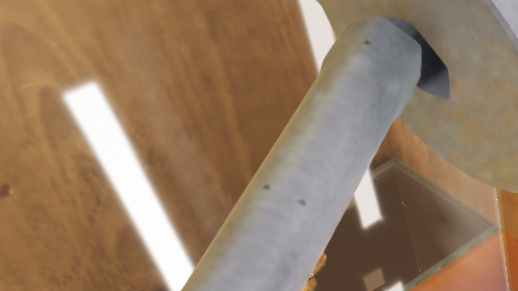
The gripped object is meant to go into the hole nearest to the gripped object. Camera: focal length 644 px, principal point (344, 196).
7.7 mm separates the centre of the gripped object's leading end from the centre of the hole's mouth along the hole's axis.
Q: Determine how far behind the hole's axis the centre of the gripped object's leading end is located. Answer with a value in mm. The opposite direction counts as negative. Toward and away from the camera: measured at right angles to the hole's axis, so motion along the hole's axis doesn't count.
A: -9.0
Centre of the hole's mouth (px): (415, 58)
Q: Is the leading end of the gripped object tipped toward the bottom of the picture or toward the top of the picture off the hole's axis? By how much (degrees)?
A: Up, 16°
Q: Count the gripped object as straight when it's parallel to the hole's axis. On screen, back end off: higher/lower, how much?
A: Lower, 16°
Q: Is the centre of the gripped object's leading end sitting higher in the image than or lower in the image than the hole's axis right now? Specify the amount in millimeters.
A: Higher, 4.8 mm
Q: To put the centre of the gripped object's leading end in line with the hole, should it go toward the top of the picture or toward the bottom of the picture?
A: Down
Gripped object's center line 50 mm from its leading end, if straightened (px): (167, 227)
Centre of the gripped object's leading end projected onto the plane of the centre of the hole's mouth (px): (413, 26)
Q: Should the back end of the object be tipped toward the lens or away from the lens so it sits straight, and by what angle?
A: Away from the lens, 23°
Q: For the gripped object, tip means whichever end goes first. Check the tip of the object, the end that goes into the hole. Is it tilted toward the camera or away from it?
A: Away from it
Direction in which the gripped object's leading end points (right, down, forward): [0.42, -0.77, 0.48]
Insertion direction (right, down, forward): [0.75, -0.64, 0.16]
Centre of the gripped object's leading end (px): (383, 51)
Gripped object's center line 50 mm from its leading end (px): (250, 277)
